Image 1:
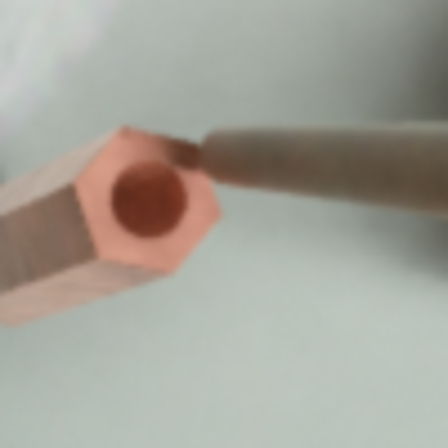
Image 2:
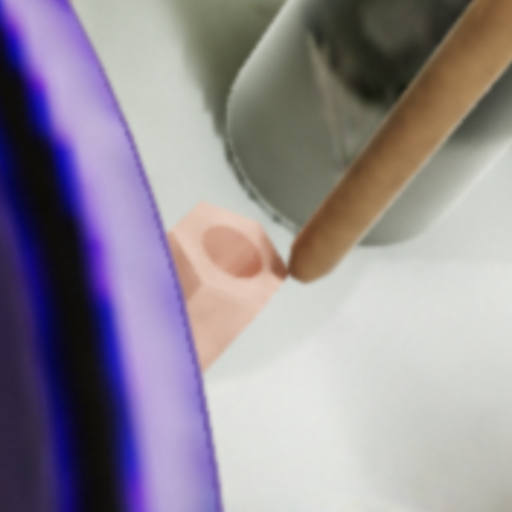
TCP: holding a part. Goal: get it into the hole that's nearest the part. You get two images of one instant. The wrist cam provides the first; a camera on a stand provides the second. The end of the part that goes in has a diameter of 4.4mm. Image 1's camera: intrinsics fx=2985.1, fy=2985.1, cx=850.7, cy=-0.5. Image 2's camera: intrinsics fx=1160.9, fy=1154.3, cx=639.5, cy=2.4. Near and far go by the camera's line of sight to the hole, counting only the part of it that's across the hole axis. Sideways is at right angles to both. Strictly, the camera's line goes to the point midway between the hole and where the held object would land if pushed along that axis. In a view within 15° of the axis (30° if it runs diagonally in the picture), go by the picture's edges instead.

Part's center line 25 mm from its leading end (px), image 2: (477, 51)

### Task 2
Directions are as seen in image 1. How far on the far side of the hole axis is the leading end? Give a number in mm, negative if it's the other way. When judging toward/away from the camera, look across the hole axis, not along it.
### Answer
+5
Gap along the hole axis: 2 mm
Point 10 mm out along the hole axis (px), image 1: (195, 180)
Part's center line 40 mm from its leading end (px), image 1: (438, 169)
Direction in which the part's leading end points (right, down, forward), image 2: [-0.60, 0.70, 0.38]

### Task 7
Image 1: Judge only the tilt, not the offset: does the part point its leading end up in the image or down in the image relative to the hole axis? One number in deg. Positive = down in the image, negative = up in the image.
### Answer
-8
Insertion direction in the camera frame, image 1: [-0.50, 0.18, 0.85]
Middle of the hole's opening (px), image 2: (232, 251)
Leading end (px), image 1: (218, 154)
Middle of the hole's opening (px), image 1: (148, 199)
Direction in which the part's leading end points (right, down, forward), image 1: [-0.49, 0.02, 0.87]
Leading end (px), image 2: (302, 270)

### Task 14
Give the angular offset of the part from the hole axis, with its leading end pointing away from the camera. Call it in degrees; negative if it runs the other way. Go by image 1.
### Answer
+4

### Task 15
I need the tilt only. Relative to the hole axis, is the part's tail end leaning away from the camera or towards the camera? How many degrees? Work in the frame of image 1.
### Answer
Towards, 4 degrees
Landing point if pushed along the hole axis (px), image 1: (211, 158)
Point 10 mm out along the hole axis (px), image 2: (310, 164)
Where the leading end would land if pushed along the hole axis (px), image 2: (289, 284)

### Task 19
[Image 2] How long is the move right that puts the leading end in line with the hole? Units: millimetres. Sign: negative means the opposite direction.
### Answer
-5

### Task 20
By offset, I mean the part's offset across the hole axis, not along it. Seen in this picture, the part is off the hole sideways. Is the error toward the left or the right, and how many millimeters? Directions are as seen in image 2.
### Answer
Toward the right, 5 mm

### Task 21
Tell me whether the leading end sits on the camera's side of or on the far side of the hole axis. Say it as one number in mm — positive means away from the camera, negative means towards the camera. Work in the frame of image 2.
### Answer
+1

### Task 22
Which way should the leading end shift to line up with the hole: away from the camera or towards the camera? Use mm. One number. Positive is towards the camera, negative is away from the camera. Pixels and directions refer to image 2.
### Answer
+1
